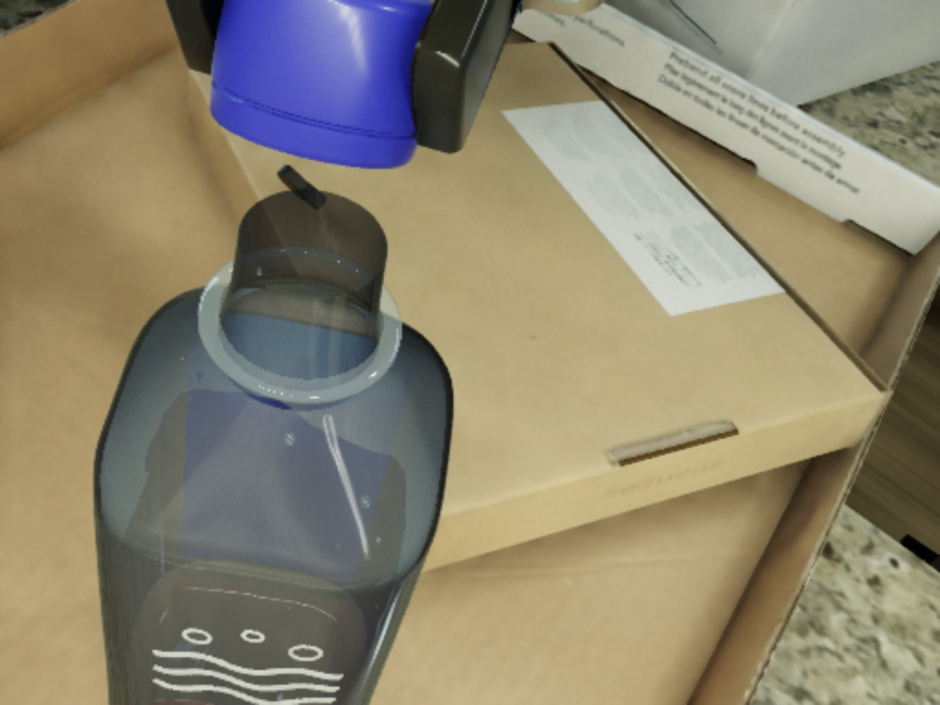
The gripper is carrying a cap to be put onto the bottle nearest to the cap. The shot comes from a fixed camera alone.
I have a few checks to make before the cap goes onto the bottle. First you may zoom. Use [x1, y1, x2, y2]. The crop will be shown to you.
[10, 0, 520, 510]
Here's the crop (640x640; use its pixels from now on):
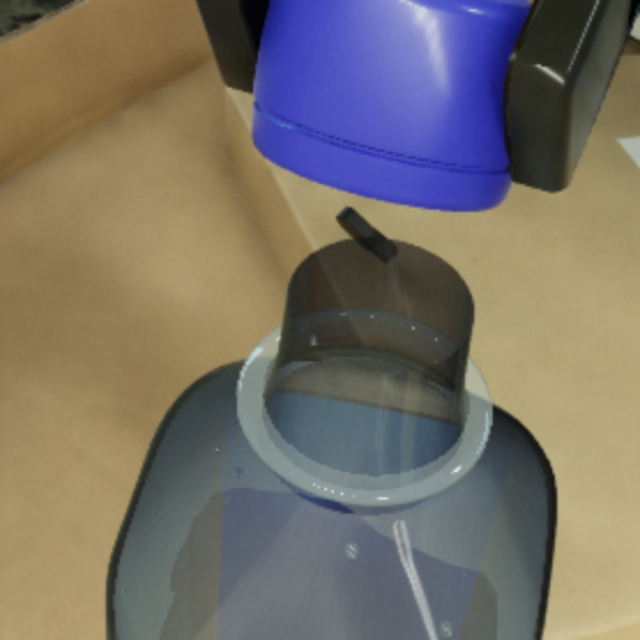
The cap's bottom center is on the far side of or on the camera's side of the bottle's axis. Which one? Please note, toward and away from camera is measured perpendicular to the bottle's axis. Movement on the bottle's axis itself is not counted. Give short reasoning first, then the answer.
Bottom at (380, 172), bottle at (382, 301)
Gap along the axis ≈ 16.0 mm
Pushed straight on, it lands at (365, 273)
Its miss has a component of 24.8 px away from the camera
Scale that way ≈ 5.78 px/mm
Offset = 24.8 / 5.78 = 4.3 mm
Answer: Far side
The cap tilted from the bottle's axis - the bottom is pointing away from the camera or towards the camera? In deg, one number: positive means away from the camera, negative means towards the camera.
-28
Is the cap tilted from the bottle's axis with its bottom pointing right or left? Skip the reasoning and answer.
Left
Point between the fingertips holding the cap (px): (376, 97)
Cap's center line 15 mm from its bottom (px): (407, 39)
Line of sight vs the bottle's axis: 45°
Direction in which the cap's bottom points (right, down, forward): [-0.25, 0.90, 0.35]
